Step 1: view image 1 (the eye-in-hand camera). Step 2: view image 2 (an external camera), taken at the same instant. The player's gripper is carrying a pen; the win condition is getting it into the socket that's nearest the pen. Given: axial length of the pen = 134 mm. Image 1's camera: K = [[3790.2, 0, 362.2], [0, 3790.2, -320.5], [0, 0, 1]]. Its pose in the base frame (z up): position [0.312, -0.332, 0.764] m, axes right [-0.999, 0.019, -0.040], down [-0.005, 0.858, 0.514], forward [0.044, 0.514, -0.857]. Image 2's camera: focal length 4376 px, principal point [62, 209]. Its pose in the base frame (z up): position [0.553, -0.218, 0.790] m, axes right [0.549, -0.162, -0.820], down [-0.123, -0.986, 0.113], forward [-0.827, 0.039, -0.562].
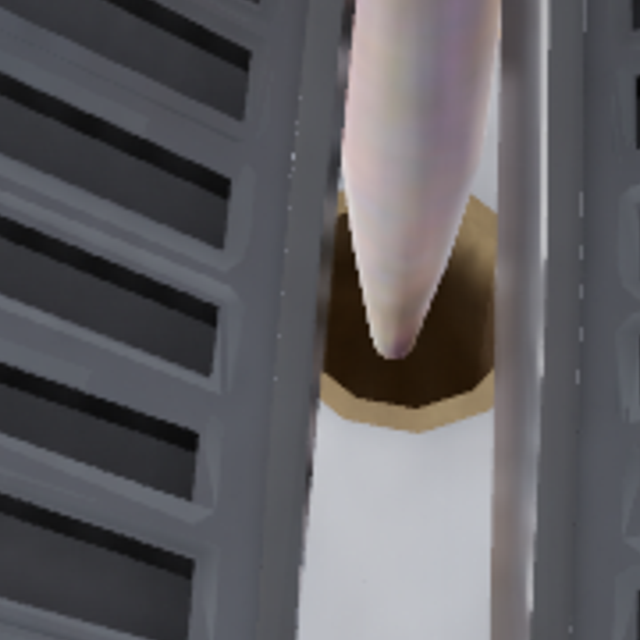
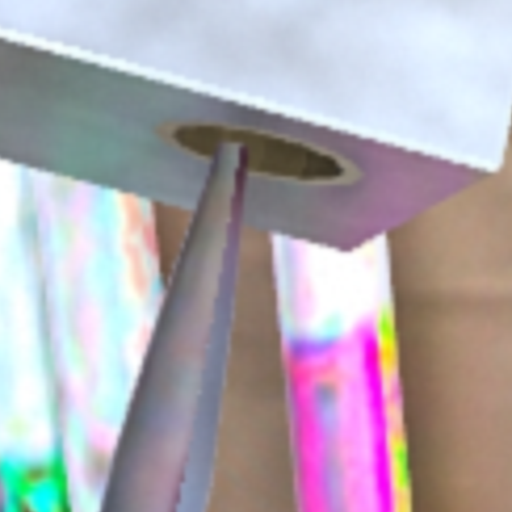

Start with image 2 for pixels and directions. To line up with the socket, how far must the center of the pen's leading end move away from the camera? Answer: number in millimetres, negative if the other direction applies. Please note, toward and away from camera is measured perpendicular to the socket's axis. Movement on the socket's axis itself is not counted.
1.7
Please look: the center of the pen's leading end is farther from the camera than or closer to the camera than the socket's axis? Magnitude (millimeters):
1.7 mm closer
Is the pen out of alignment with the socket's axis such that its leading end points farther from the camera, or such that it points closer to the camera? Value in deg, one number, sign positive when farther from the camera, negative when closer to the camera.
1
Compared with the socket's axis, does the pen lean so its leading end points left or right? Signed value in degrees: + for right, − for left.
0
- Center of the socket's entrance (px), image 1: [405, 301]
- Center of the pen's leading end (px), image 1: [393, 340]
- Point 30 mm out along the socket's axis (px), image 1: [441, 6]
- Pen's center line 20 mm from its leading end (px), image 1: [411, 156]
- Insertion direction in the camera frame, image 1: [-0.05, 0.58, 0.82]
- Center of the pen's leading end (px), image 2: [233, 146]
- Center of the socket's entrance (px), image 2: [257, 152]
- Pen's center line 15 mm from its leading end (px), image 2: [185, 361]
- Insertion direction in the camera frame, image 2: [0.22, -0.95, 0.20]
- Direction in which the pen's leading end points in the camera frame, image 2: [0.22, -0.95, 0.21]
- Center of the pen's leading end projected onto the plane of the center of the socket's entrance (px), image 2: [234, 141]
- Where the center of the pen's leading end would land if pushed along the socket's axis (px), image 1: [393, 343]
